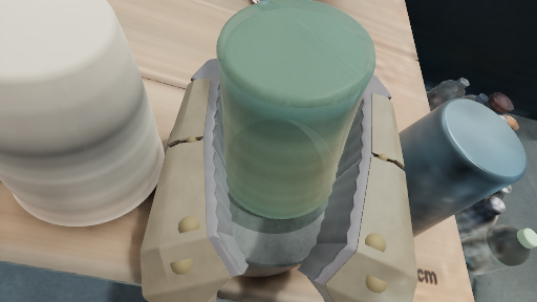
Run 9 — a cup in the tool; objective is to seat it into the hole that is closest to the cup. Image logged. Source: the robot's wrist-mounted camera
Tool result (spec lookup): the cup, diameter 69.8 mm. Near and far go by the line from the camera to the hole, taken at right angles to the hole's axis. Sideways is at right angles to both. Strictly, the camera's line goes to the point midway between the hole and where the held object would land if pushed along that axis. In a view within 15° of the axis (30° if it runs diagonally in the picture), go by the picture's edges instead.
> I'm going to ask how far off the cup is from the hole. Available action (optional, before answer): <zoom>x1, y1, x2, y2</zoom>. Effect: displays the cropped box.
<zoom>170, 12, 460, 302</zoom>
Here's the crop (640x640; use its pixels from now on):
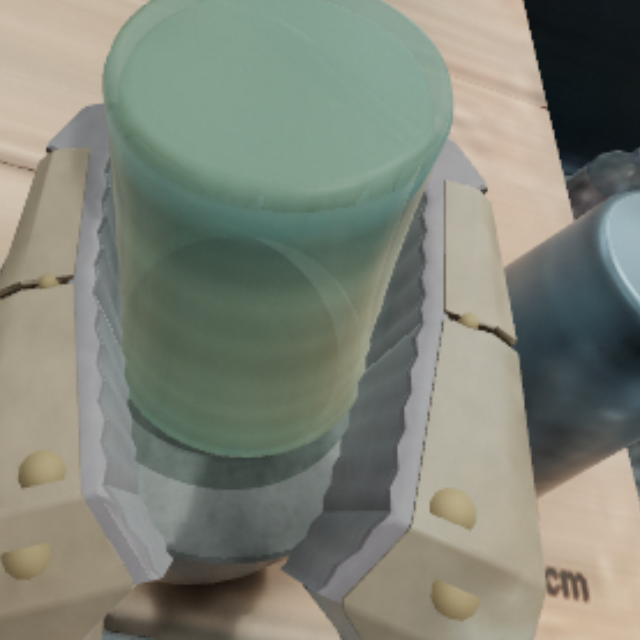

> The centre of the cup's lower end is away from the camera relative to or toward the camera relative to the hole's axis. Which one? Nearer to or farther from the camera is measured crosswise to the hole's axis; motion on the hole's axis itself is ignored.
Toward

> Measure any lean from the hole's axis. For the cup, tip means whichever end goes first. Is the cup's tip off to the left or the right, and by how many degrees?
The right, 13°

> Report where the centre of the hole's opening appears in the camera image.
[219, 330]

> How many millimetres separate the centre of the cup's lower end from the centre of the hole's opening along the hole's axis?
9.5 mm

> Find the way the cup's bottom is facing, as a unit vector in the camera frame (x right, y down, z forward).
[-0.04, 0.53, 0.85]

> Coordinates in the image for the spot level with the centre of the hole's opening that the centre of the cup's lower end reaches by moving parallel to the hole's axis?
[231, 348]

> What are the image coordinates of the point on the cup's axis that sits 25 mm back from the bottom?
[249, 280]

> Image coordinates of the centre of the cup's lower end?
[241, 332]

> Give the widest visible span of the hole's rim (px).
261

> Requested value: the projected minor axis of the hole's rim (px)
221

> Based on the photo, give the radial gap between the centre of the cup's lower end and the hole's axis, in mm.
6.3
